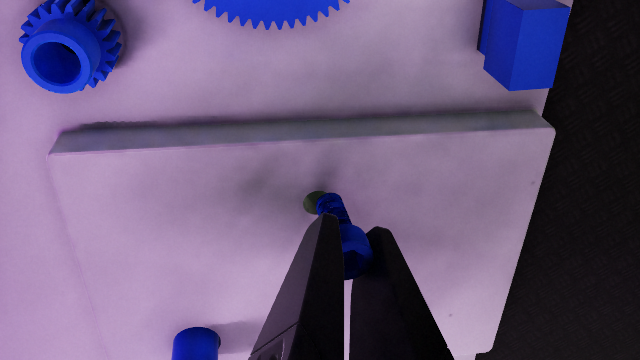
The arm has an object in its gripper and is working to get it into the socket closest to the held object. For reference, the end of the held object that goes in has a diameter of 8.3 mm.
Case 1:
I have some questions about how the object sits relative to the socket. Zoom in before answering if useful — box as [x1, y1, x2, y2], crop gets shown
[230, 150, 360, 280]
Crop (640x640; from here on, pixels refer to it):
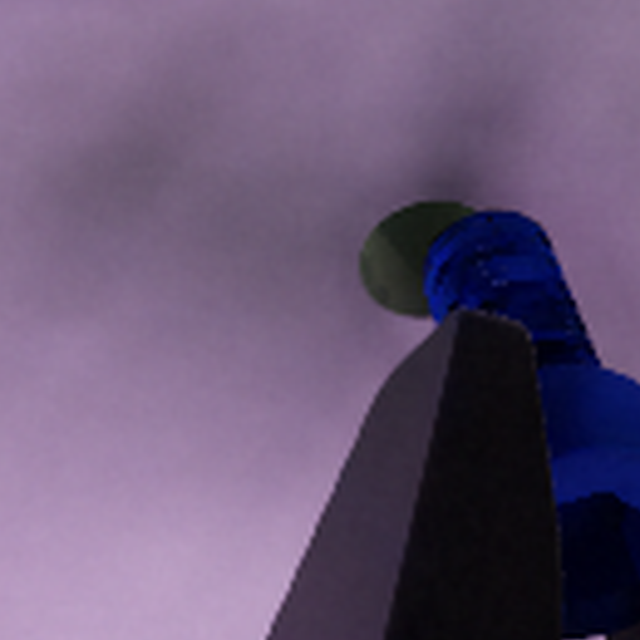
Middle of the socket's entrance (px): (431, 261)
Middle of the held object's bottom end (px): (486, 261)
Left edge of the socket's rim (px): (362, 279)
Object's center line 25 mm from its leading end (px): (568, 514)
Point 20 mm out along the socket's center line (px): (479, 462)
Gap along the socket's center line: 5 mm
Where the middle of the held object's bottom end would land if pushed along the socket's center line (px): (473, 215)

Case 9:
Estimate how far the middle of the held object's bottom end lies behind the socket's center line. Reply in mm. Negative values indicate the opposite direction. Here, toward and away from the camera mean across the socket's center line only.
-3

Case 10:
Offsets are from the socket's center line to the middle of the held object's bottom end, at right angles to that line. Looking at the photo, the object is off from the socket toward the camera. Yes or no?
Yes

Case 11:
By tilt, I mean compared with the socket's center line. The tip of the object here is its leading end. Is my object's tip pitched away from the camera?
Yes.

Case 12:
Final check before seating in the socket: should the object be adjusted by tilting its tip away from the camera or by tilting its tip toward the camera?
It should be adjusted by tilting its tip 2° toward the camera.

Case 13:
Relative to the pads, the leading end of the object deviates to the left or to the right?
Right

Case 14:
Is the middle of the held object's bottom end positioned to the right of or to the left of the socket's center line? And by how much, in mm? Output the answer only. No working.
Right, 3 mm

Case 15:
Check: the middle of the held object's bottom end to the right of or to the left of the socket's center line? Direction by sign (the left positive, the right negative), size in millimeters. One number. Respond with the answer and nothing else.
-3

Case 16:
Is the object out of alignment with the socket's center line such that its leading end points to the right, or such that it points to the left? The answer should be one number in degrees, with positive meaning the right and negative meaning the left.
-2

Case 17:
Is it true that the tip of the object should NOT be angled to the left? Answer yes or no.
yes
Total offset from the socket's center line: 4 mm
